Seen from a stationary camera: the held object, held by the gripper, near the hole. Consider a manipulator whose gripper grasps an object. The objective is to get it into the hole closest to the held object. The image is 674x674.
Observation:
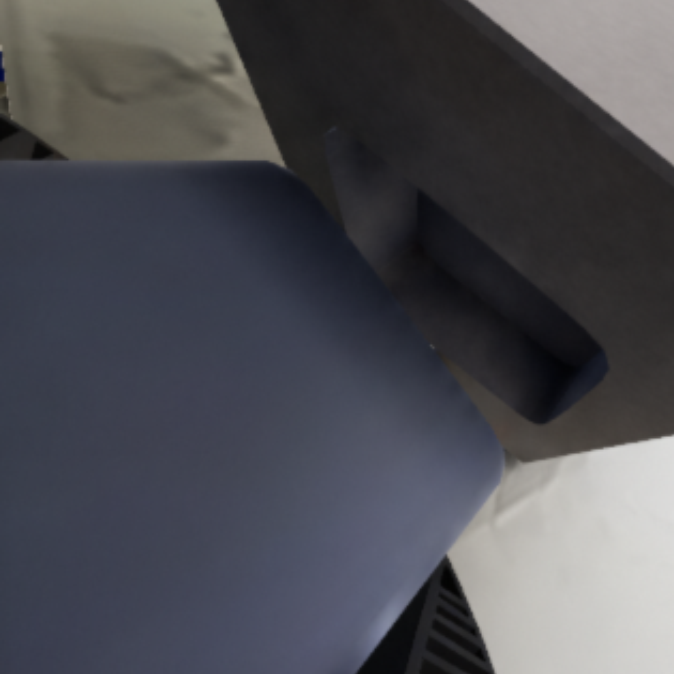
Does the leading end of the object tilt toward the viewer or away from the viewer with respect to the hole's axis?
away
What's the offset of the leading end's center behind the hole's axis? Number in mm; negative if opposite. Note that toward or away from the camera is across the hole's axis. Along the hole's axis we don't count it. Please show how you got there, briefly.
Leading end at (361, 379), hole at (457, 316)
Gap along the axis ≈ 21.6 mm
Pushed straight in, it lands at (438, 307)
Its miss has a component of 6.6 px away from the viewer
Scale that way ≈ 1.64 px/mm
Offset = 6.6 / 1.64 = 4.0 mm
Final answer: 4.0
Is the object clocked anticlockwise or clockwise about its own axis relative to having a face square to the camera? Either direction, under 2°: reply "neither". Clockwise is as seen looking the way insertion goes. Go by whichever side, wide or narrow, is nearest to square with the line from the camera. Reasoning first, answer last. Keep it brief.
Across its leading end, its midline runs from (262, 255) to (460, 502)
Square to the camera, that would run from (268, 237) to (444, 505)
So it's rolled about 12° anticlockwise
Final answer: anticlockwise
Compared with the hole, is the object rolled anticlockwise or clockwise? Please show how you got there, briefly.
Across its leading end, its midline runs from (262, 255) to (460, 502)
Matched to the hole, that would run from (260, 270) to (470, 497)
So it's rolled about 8° clockwise
Final answer: clockwise
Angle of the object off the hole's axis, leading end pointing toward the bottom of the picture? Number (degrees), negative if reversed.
13
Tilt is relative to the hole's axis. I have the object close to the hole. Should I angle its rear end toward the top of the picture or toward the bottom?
Bottom
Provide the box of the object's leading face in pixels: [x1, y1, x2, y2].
[248, 142, 544, 522]
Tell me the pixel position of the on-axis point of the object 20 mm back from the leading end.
(241, 447)
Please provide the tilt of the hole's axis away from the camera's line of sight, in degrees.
68
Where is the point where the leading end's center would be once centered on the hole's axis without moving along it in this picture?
(380, 392)
